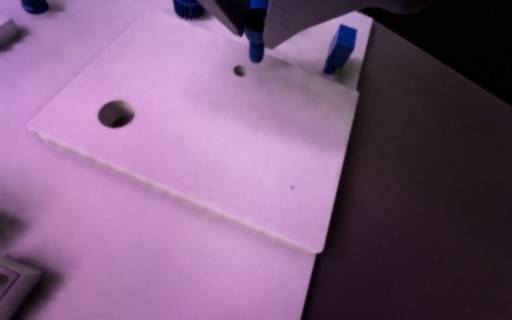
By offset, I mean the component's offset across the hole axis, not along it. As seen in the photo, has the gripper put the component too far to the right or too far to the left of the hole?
It has put it too far to the right.
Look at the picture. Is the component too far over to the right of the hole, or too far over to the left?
right
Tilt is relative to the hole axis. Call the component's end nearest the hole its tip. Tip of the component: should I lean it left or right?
Left.
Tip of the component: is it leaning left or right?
Right.
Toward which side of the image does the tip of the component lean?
Right
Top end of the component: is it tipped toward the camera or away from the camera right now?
toward
